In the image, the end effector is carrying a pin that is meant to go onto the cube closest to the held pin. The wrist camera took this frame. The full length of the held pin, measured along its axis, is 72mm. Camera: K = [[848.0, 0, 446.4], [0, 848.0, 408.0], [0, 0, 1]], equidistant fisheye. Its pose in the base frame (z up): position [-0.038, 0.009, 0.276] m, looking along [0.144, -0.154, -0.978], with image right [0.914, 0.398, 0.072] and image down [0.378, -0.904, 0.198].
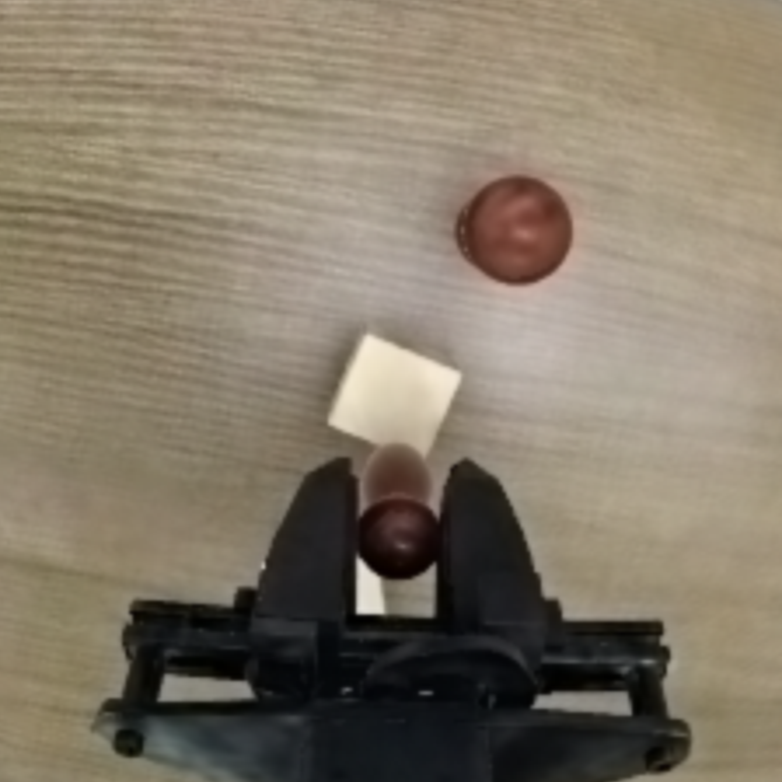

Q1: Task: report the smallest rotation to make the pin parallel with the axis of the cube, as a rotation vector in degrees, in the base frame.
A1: [2, 2, 0]

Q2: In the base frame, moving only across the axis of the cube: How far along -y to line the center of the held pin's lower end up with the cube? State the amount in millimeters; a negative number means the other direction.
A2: -18

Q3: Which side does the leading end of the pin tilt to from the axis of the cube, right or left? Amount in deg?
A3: 1° right

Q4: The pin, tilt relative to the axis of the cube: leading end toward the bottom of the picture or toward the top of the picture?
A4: down

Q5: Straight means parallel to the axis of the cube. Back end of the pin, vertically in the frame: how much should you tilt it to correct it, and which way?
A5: 3°, down

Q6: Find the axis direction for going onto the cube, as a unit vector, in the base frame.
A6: [0.00, 0.00, -1.00]

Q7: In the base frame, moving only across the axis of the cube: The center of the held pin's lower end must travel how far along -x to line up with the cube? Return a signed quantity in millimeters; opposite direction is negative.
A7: 8

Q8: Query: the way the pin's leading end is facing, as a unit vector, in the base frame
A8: [0.03, -0.04, -1.00]

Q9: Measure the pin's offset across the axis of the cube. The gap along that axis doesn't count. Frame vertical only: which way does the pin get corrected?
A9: Toward the top

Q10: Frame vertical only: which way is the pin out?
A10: Toward the bottom
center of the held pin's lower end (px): (396, 470)
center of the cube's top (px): (394, 399)
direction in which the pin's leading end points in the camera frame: [-0.06, -0.15, 0.99]

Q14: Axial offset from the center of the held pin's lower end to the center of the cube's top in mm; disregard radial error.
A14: Unclear from nearly end-on: about 0 to 18 mm. A side view would settle it.
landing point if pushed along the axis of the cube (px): (396, 469)
